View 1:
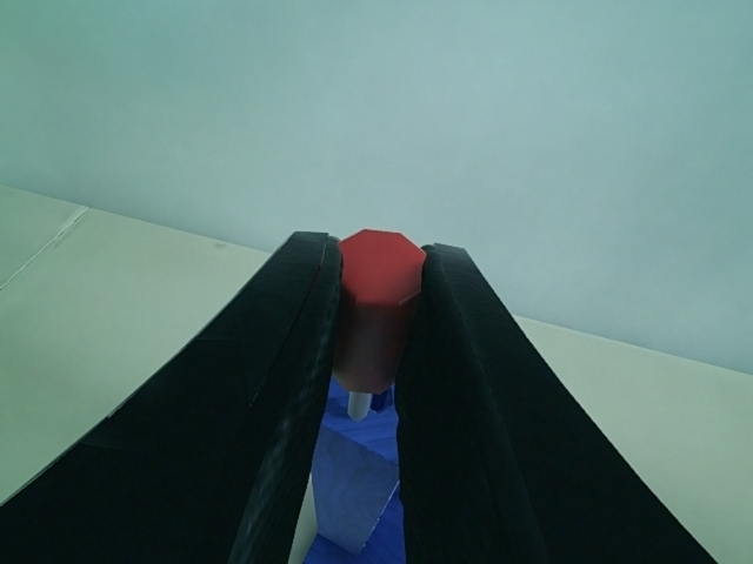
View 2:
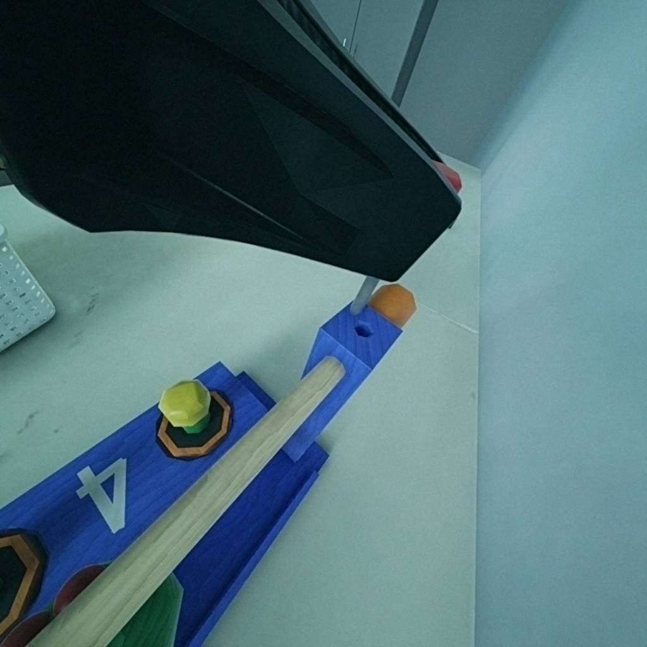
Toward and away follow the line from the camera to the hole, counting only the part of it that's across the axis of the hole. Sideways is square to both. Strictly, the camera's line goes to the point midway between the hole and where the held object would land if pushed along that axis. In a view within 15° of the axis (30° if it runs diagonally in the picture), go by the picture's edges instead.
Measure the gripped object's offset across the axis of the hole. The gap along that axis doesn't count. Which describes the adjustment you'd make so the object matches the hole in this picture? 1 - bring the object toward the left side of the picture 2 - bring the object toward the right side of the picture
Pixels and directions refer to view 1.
2
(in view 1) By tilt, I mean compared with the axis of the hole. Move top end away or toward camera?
toward
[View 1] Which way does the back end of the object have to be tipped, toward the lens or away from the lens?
Toward the lens
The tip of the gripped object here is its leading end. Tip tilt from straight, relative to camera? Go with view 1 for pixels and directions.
2° toward the camera.
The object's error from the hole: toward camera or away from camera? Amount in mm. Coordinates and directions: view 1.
Toward camera, 5.7 mm.
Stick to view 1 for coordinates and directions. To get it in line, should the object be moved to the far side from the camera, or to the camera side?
To the far side from the camera, 5.7 mm.
